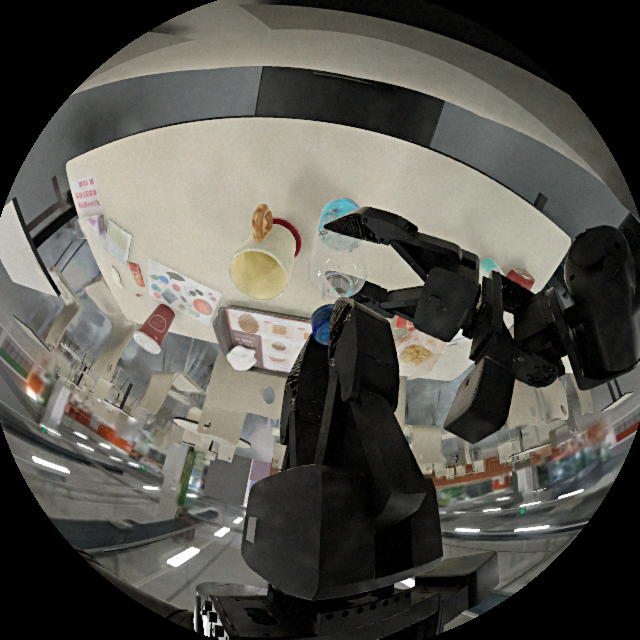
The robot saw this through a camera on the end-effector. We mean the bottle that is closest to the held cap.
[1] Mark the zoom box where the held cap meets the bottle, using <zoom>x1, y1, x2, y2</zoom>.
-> <zoom>270, 270, 370, 370</zoom>
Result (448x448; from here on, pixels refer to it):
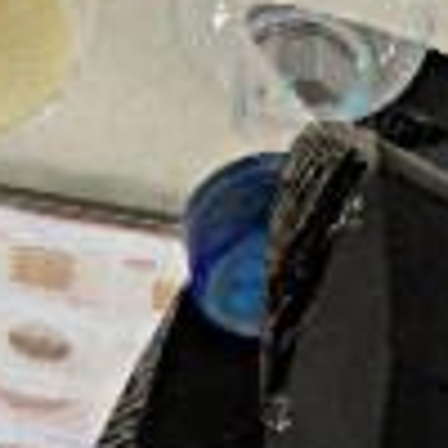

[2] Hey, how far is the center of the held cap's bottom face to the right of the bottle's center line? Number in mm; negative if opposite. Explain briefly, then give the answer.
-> Leading end at (268, 216), bottle at (294, 120)
Gap along the axis ≈ 29.1 mm
Pushed straight on, it lands at (278, 110)
Its miss has a component of 16.6 px to the left
Scale that way ≈ 5.03 px/mm
Offset = 16.6 / 5.03 = 3.3 mm
Answer: -3.3

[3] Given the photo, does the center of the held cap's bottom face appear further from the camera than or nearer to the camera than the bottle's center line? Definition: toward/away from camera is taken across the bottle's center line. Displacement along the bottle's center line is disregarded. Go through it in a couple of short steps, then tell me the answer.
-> Leading end at (268, 216), bottle at (294, 120)
Gap along the axis ≈ 29.1 mm
Pushed straight on, it lands at (278, 110)
Its miss has a component of 8.3 px nearer to the camera
Scale that way ≈ 3.81 px/mm
Offset = 8.3 / 3.81 = 2.2 mm
Answer: Nearer

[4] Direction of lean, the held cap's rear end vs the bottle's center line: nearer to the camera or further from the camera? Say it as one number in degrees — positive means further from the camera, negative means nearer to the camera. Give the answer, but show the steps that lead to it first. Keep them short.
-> Leading end at (268, 216)
10 mm back along its center line: (276, 256)
If it were straight, that would be at (264, 258)
The difference has a component of 1.8 px nearer to the camera
At about 3.85 px/mm, that's 1.8 / 3.85 = 0.5 mm
Its rear end leans asin(0.5 / 10) = 3° that way, so its leading end points further from the camera
Answer: -3

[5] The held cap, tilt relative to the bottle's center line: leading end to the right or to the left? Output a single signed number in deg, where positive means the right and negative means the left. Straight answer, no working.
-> -12

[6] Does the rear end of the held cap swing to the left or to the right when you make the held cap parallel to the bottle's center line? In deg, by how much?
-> 12° left

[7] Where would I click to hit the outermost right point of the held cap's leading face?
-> (353, 211)

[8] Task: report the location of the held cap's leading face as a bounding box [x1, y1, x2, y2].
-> [181, 149, 353, 276]

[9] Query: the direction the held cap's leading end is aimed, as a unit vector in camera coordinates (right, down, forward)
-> [-0.11, -0.70, 0.71]

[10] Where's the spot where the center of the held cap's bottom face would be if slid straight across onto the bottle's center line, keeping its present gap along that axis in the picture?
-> (286, 226)

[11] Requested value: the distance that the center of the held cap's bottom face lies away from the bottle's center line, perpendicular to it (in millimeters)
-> 3.9
